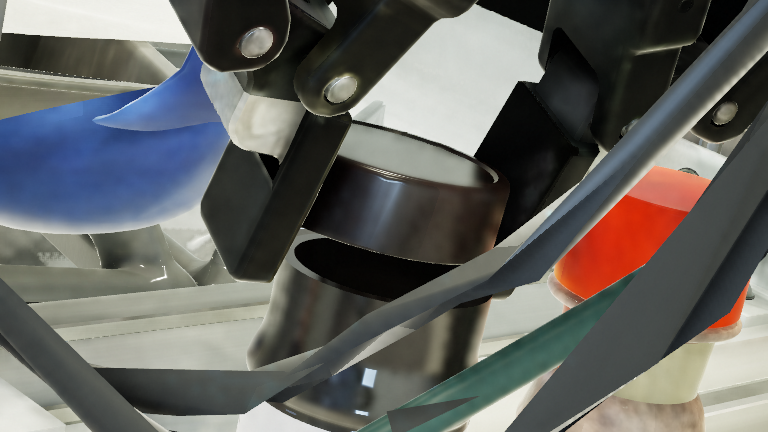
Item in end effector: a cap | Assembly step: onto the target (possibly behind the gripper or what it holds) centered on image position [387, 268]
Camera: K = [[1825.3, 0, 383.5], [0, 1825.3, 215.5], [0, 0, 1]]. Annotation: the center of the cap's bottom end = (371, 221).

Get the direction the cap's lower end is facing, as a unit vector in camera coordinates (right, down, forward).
[-0.26, 0.94, 0.22]
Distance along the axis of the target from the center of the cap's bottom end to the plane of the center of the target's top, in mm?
9.4 mm
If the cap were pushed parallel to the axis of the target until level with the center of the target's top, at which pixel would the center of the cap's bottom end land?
(361, 270)
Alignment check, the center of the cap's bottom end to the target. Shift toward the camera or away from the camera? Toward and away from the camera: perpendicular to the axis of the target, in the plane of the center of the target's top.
Away
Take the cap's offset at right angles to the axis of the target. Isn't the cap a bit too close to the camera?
Yes
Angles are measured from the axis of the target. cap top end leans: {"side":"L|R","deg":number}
{"side":"R","deg":4}
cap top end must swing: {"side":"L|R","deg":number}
{"side":"L","deg":4}
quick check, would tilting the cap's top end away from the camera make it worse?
yes
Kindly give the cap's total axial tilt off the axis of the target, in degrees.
4
